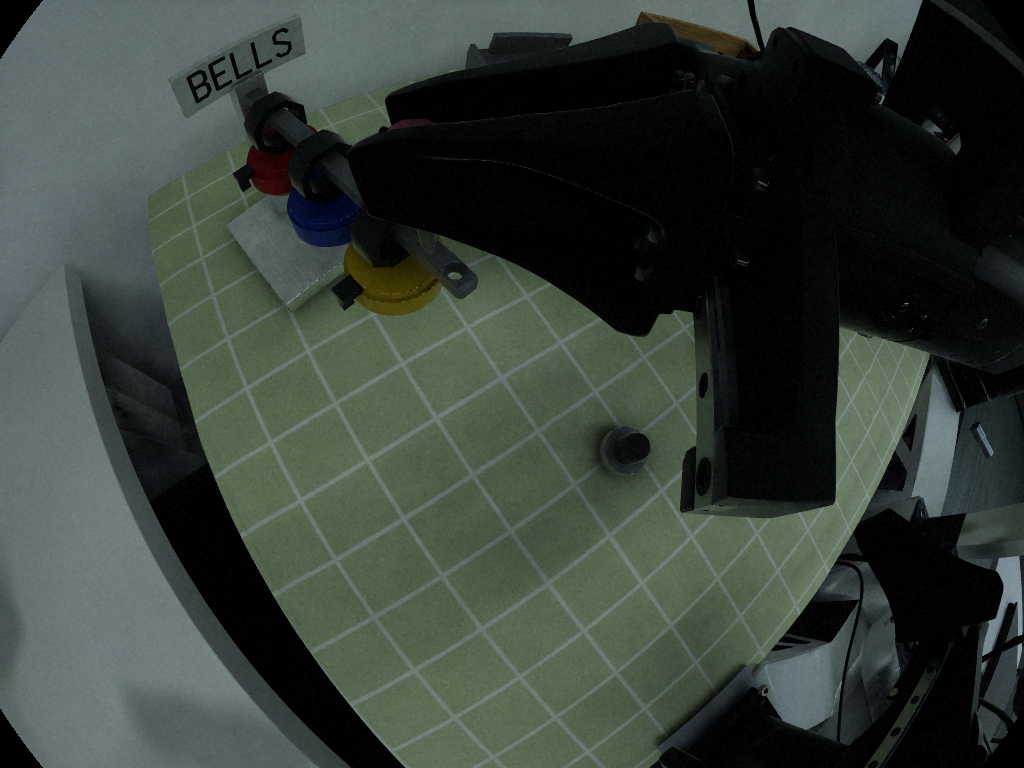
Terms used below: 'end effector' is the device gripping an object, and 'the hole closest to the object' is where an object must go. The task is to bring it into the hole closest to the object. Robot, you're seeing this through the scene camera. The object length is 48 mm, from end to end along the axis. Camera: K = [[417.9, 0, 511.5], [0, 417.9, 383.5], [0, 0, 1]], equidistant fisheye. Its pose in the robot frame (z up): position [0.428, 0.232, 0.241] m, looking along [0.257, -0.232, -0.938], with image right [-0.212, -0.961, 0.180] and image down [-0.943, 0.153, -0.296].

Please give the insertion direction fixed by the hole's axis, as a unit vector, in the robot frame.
[0.00, 0.00, -1.00]
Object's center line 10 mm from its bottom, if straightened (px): (430, 233)
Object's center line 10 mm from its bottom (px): (426, 232)
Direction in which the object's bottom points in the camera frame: [-0.05, 0.32, 0.95]
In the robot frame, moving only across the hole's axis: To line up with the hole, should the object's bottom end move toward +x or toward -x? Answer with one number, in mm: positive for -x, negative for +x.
2.6
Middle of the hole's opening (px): (455, 270)
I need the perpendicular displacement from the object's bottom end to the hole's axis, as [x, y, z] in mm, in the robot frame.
[-2.6, -8.6, 0.0]
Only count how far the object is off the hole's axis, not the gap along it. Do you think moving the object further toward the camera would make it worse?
No
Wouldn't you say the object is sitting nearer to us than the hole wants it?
No
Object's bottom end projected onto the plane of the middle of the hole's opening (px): (430, 267)
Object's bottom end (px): (430, 252)
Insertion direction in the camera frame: [-0.18, 0.30, 0.94]
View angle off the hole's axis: 33°
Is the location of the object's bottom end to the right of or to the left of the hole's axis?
Left
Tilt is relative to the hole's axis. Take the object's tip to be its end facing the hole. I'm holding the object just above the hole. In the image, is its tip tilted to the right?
Yes
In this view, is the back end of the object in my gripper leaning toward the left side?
Yes
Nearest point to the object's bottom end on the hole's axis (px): (457, 255)
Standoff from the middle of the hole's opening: 9.1 mm
